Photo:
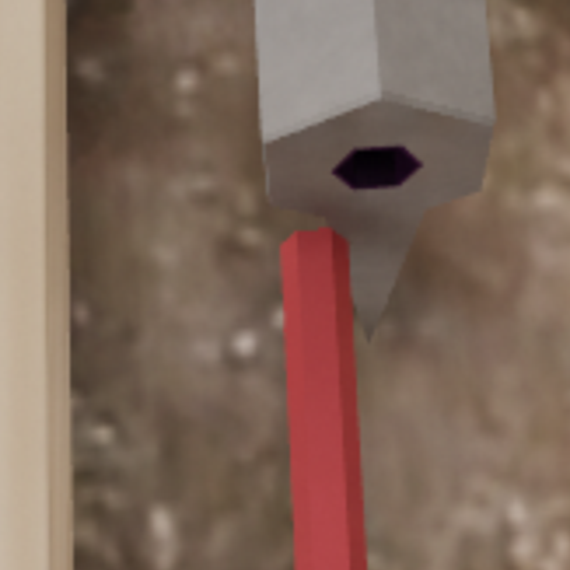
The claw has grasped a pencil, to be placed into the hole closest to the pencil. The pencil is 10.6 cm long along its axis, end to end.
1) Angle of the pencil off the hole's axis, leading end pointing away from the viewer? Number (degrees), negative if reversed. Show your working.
If it were straight, the pencil would be seen about 64° from end-on
It's seen about 63° from end-on
Its back end leans 64 - 63 = 1° toward the viewer, so its leading end points away from the viewer
So: +1
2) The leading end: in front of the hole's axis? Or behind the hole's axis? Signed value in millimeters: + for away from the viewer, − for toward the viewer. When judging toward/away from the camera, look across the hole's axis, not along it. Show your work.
Leading end at (314, 243), hole at (377, 168)
Gap along the axis ≈ 2.5 mm
Pushed straight in, it lands at (312, 216)
Its miss has a component of 42.7 px away from the viewer
Scale that way ≈ 5.59 px/mm
Offset = 42.7 / 5.59 = 7.6 mm
So: +7.6
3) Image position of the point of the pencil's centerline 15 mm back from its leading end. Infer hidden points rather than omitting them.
(322, 402)
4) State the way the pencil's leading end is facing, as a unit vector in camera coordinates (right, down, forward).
[-0.04, -0.97, 0.23]
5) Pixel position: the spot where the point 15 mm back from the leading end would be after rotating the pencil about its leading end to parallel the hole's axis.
(323, 403)
